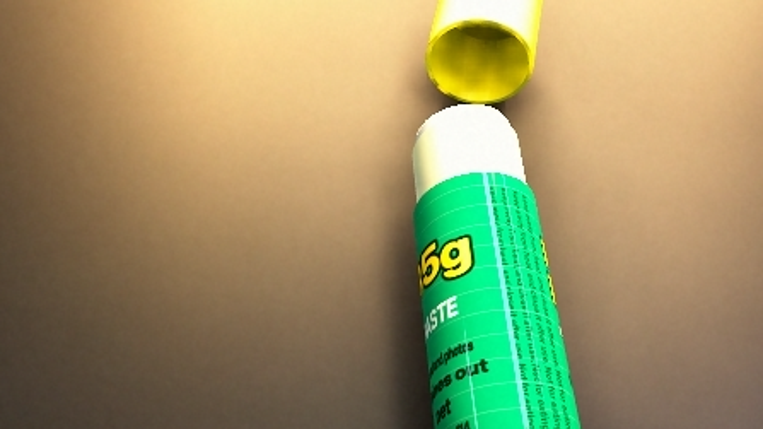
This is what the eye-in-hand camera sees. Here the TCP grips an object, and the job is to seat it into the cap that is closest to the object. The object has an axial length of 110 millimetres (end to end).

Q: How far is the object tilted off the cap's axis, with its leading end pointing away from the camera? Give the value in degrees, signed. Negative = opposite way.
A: -0.5
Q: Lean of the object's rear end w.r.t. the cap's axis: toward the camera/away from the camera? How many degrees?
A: away, 0.5°
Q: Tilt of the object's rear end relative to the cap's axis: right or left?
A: right
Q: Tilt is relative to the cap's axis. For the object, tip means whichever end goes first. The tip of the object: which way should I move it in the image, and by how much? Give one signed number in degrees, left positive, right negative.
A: -14.5°
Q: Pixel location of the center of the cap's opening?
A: (478, 64)
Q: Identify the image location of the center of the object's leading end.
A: (462, 137)
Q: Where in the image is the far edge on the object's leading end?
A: (456, 168)
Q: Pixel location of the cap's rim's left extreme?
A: (429, 56)
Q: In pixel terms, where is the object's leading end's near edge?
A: (469, 102)
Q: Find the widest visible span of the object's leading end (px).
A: 97 px
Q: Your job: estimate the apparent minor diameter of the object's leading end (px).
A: 64 px
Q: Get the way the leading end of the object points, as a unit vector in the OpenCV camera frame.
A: [-0.01, -0.85, 0.53]
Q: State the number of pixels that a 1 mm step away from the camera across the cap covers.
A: 2.8
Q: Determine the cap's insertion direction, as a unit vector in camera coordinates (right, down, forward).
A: [0.24, -0.82, 0.52]
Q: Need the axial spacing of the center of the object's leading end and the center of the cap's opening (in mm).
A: 29 mm
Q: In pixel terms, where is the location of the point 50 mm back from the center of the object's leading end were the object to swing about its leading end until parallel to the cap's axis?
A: (431, 292)
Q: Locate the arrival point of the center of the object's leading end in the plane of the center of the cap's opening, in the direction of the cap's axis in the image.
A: (477, 61)
